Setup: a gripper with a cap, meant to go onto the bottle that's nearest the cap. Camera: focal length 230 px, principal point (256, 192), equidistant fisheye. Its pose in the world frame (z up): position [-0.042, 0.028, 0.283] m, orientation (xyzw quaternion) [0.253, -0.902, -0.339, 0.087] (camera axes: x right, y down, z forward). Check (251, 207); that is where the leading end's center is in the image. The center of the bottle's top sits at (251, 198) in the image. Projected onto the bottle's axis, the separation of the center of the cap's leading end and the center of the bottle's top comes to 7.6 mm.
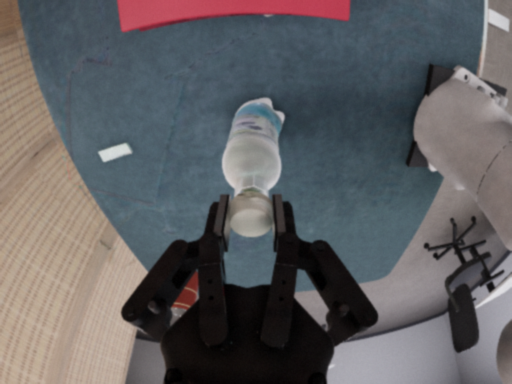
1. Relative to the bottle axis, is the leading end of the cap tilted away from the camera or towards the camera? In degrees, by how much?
towards, 1°

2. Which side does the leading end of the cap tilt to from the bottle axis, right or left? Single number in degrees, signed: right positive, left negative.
0
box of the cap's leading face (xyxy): [230, 191, 272, 221]
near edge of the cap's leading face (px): (252, 191)

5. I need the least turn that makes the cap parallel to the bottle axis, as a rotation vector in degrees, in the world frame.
[1, 0, 0]
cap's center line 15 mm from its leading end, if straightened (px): (250, 222)
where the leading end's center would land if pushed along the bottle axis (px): (251, 200)

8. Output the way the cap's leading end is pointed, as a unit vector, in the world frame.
[0.00, -0.01, -1.00]

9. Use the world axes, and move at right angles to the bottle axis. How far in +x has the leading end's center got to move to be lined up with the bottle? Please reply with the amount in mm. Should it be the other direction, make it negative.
1
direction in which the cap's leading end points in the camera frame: [0.02, -0.66, 0.75]

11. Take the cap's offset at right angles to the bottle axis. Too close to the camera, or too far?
Too far.

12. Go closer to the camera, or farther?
Closer.
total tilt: 1°
